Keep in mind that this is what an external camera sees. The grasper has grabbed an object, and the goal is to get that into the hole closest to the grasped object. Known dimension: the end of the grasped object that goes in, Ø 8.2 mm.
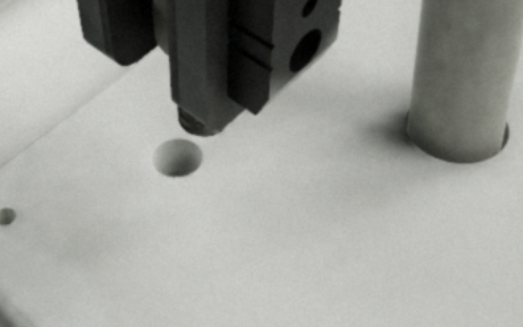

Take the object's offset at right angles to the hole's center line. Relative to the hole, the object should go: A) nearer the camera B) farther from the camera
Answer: B

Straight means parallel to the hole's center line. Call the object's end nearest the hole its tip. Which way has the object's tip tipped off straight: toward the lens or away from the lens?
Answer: Away from the lens, by 6°.

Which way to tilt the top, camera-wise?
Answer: Away from the camera.

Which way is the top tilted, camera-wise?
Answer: Toward the camera.

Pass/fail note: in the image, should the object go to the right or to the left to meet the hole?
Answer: To the left

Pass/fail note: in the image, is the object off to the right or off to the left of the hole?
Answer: Off to the right
